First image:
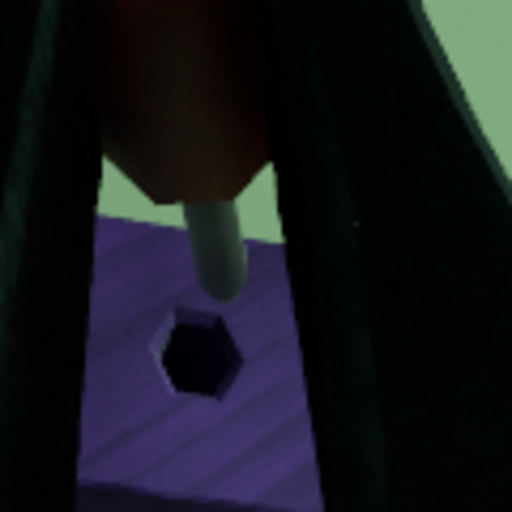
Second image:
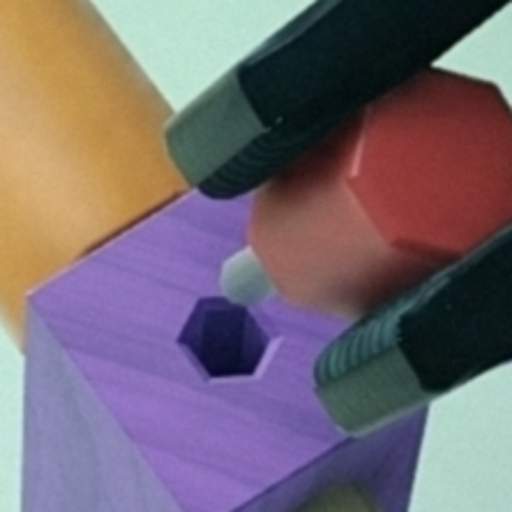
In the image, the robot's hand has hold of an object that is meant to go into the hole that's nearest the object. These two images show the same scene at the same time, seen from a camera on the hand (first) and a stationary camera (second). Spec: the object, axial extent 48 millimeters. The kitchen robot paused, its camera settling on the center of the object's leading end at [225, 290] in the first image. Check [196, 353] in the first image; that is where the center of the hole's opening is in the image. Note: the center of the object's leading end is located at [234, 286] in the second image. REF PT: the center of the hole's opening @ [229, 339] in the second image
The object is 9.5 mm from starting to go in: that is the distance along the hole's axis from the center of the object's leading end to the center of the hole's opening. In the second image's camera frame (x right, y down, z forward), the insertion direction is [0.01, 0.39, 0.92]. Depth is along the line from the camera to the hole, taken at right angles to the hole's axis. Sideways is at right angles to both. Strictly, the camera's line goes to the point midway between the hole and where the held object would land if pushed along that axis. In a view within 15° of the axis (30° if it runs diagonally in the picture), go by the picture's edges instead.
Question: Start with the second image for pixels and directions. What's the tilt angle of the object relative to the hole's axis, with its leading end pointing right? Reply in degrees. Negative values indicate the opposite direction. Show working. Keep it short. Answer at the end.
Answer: Leading end at [234, 286]
30 mm back along its center line: [361, 212]
If it were straight, that would be at [254, 110]
The difference has a component of 117.1 px right
At about 14.3 px/mm, that's 117.1 / 14.3 = 8.2 mm
Its tail end leans asin(8.2 / 30) = 16° that way, so its leading end points left
Final answer: -16

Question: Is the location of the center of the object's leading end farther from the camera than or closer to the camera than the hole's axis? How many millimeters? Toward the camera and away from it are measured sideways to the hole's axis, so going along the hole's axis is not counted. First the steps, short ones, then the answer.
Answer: The second image: leading end at [234, 286], hole at [229, 339]
The first image: leading end at [225, 290], hole at [196, 353]
Let g be the gap along the axis, d the offset away from the second image's camera, and s the offset to the right in the second image
s ≈ 0.0 mm
In the second image it looks 4.0 mm out along the axis: 0.4 g + 0.92 d = 4.0
In the first image it looks 4.9 mm out along the axis: 0.52 g - 0.26 d - 0.81 s = 4.9
Solving: g = 9.5 mm, d = 0.2 mm
Final answer: 0.2 mm farther

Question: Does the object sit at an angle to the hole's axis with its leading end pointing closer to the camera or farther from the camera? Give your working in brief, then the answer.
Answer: Leading end at [234, 286]
30 mm back along its center line: [361, 212]
If it were straight, that would be at [254, 110]
The difference has a component of 78.2 px closer to the camera
At about 12.93 px/mm, that's 78.2 / 12.93 = 6.0 mm
Its tail end leans asin(6.0 / 30) = 12° that way, so its leading end points farther from the camera
Final answer: Farther

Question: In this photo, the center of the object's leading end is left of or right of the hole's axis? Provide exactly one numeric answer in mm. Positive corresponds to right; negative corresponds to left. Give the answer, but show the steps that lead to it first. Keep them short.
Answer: Leading end at [234, 286], hole at [229, 339]
Gap along the axis ≈ 9.5 mm
Pushed straight in, it lands at [229, 337]
Its miss has a component of 0.4 px left
Scale that way ≈ 13.02 px/mm
Offset = 0.4 / 13.02 = 0.0 mm
Final answer: 0.0
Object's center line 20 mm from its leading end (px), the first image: [200, 152]
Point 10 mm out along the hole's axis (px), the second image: [235, 286]
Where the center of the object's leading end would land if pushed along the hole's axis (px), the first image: [198, 354]
